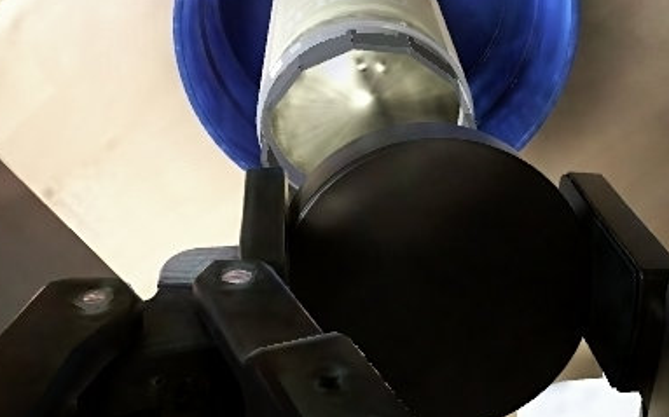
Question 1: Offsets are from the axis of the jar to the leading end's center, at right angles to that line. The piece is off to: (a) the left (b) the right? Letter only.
b

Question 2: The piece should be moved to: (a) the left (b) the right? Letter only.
a

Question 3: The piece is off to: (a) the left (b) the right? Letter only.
b

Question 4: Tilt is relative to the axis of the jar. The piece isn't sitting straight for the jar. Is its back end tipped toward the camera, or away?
Toward

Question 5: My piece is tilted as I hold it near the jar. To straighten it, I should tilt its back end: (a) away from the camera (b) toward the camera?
a

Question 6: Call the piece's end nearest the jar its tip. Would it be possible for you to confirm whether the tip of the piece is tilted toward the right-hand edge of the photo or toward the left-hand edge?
It is tilted toward the left-hand edge.

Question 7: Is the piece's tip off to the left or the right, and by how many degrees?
The left, 6°

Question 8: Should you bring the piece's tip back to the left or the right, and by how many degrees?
The right, 6°

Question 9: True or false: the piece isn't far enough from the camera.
False

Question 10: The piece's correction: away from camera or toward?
Toward the camera.

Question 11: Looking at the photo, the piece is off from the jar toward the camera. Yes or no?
No
